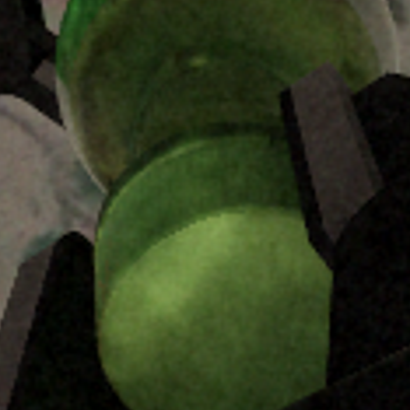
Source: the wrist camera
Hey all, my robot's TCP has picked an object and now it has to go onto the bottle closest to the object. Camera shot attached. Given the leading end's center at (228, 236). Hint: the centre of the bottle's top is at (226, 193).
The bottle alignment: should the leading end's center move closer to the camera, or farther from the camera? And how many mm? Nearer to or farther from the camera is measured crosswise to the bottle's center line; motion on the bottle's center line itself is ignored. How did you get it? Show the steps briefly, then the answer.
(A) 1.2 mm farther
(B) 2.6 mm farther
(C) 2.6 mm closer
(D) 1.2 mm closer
Leading end at (228, 236), bottle at (226, 193)
Gap along the axis ≈ 18.3 mm
Pushed straight on, it lands at (228, 175)
Its miss has a component of 18.7 px closer to the camera
Scale that way ≈ 7.21 px/mm
Offset = 18.7 / 7.21 = 2.6 mm
=> B

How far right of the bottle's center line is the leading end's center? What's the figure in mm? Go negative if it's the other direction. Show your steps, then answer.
Leading end at (228, 236), bottle at (226, 193)
Gap along the axis ≈ 18.3 mm
Pushed straight on, it lands at (228, 175)
Its miss has a component of 2.2 px right
Scale that way ≈ 7.62 px/mm
Offset = 2.2 / 7.62 = 0.3 mm
=> 0.3

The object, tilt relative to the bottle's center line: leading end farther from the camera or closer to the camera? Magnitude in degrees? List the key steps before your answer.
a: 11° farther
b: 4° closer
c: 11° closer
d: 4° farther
If it were straight, the object would be seen about 25° from end-on
It's seen about 36° from end-on
Its rear end leans 36 - 25 = 11° farther from the camera, so its leading end points closer to the camera
=> c

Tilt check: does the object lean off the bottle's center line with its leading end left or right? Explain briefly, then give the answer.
Leading end at (228, 236)
10 mm back along its center line: (238, 293)
If it were straight, that would be at (227, 278)
The difference has a component of 11.3 px right
At about 9.47 px/mm, that's 11.3 / 9.47 = 1.2 mm
Its rear end leans asin(1.2 / 10) = 7° that way, so its leading end points left
=> left

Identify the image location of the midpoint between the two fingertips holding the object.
(227, 250)

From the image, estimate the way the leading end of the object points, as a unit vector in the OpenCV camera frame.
[-0.12, -0.34, 0.93]
